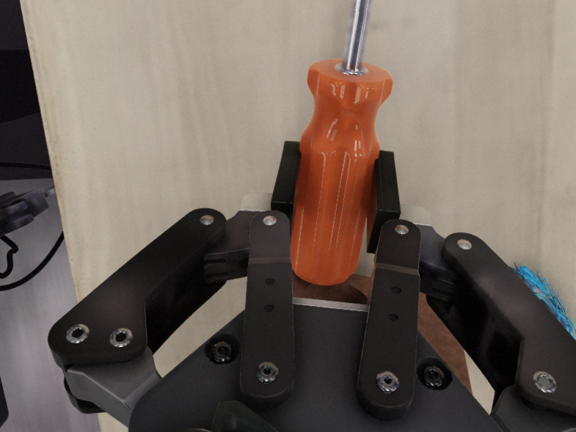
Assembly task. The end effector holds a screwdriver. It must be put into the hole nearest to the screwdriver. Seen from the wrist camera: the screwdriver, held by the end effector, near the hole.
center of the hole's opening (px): (336, 314)
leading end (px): (320, 268)
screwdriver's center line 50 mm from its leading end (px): (337, 162)
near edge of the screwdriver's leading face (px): (313, 286)
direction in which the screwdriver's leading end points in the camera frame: [-0.10, 0.88, 0.46]
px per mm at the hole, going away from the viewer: 2.0
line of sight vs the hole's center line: 42°
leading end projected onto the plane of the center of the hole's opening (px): (318, 274)
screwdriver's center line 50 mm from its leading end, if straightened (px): (350, 173)

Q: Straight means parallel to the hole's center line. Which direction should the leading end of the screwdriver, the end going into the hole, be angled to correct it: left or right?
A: left

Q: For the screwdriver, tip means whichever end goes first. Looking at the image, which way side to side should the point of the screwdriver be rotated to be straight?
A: Left

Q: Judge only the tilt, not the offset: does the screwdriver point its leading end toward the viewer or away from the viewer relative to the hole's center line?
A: toward

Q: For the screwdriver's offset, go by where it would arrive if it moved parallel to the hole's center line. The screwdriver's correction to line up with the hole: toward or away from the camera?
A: Toward

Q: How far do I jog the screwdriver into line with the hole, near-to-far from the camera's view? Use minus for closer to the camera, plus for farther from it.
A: -17 mm
